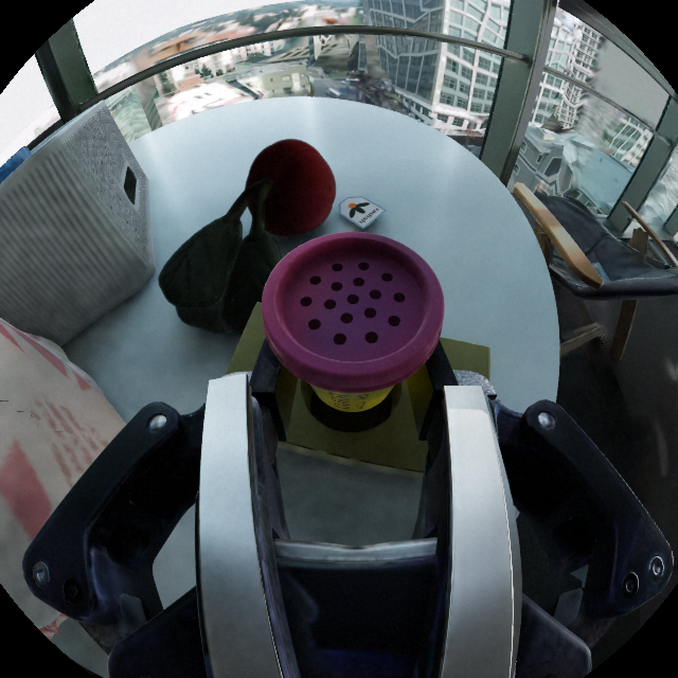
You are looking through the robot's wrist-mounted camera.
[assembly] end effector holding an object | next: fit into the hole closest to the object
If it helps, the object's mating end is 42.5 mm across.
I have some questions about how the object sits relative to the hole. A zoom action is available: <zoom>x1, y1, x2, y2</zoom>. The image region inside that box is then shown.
<zoom>260, 240, 470, 450</zoom>
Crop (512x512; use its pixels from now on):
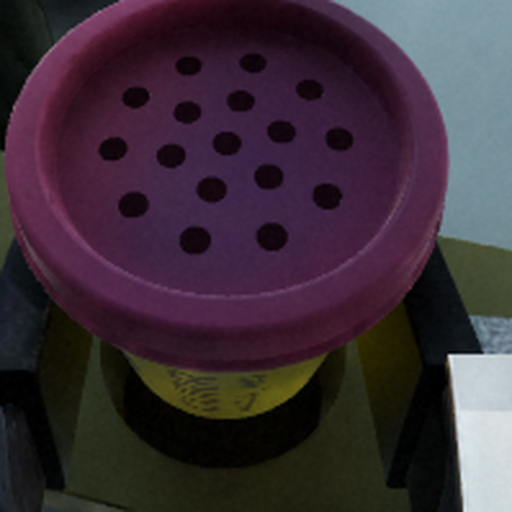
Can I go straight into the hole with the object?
Not yet. Shift the object 4.9 mm towards the camera. Then push it straight in.
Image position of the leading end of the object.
(225, 318)
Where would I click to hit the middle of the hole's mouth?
(223, 345)
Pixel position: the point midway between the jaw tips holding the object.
(223, 231)
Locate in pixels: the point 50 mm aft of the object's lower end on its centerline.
(226, 147)
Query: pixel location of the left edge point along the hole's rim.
(100, 342)
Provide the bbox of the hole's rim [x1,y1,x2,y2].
[100, 236, 346, 468]
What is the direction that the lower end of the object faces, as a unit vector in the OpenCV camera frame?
[0.04, 0.49, 0.87]
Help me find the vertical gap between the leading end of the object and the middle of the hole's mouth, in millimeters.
0.5 mm
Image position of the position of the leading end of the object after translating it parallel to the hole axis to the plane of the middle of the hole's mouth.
(225, 319)
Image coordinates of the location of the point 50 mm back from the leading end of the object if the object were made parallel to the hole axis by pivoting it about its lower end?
(228, 152)
